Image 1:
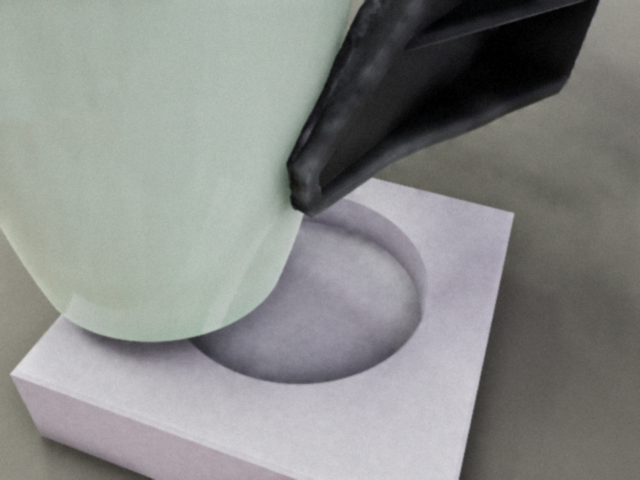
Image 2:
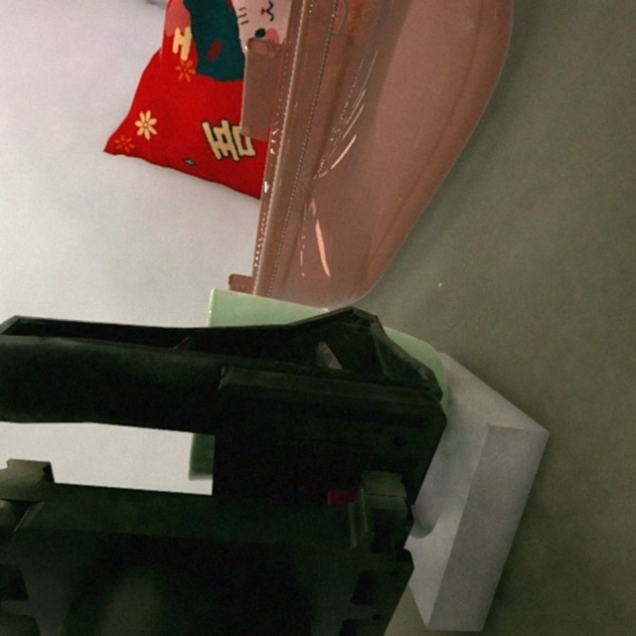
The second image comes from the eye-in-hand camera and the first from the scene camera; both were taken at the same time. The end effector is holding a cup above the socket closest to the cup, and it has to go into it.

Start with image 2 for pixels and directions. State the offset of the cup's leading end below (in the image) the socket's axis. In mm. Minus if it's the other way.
-31.1
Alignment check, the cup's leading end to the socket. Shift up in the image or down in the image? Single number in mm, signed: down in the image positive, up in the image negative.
31.1
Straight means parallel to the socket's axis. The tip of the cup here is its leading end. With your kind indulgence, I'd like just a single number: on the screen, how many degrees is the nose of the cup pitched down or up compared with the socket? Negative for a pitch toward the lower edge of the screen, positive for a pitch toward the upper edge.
+3°
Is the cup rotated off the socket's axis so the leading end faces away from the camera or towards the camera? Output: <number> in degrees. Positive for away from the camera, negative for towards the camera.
4
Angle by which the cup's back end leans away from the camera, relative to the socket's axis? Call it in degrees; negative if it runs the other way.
-4
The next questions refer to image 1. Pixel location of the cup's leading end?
(166, 256)
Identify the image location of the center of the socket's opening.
(299, 273)
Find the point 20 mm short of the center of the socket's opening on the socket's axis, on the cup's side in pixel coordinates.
(300, 210)
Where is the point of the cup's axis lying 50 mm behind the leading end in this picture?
(146, 55)
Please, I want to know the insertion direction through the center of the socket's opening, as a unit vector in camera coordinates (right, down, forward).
[-0.04, 0.72, 0.69]
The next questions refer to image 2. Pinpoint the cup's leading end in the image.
(417, 399)
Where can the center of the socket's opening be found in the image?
(415, 465)
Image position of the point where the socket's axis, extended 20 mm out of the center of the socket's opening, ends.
(375, 461)
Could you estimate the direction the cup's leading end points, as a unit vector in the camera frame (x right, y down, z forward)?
[0.96, 0.13, 0.25]
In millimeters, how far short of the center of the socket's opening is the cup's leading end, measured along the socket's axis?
3.0 mm
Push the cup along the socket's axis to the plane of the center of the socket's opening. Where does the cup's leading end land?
(423, 399)
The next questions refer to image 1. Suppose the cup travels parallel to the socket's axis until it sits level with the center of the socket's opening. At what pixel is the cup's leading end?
(168, 265)
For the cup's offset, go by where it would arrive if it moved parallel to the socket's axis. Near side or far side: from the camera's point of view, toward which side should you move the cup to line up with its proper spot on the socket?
Near side
